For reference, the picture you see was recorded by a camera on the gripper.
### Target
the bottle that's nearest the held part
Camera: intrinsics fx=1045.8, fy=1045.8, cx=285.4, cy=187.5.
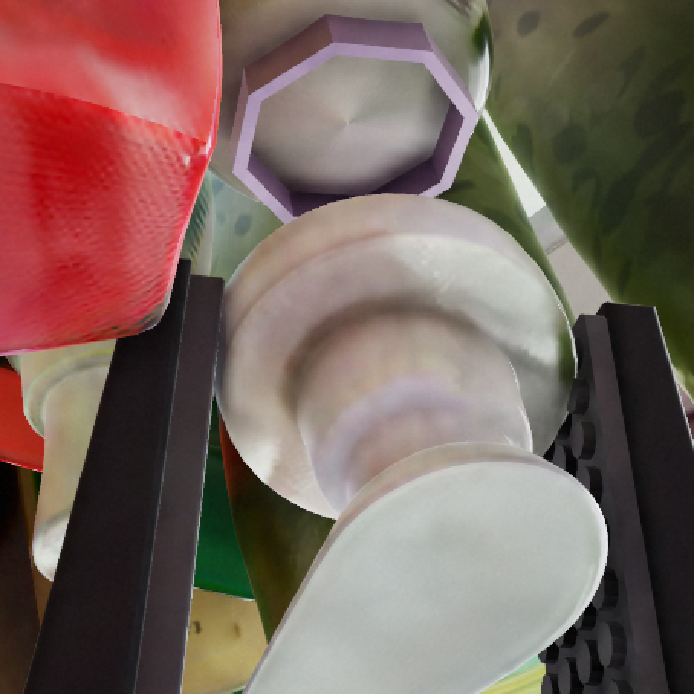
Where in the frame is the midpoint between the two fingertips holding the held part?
(380,358)
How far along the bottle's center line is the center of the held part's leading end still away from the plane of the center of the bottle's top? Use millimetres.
23.6 mm
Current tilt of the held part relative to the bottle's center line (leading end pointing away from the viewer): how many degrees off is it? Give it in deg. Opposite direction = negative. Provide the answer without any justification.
14
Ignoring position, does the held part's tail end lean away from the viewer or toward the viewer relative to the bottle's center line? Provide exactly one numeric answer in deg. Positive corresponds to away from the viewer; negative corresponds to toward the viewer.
-14
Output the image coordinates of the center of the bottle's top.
(355,144)
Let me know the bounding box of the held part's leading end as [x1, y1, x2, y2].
[209, 189, 548, 469]
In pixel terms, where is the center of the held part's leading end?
(380,339)
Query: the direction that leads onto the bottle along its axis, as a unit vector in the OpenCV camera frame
[-0.12, -0.66, 0.74]
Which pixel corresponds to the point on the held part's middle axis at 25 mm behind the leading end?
(432,552)
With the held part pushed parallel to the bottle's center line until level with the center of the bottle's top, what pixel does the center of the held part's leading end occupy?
(340,171)
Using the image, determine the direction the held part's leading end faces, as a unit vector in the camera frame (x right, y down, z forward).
[-0.07, -0.47, 0.88]
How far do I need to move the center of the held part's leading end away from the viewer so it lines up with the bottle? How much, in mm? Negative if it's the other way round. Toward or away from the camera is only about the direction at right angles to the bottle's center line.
-3.1
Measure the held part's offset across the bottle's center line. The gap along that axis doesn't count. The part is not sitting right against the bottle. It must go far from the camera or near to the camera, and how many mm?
Near to the camera, by 3.1 mm.
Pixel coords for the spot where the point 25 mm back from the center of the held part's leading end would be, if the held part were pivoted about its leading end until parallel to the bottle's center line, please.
(442,602)
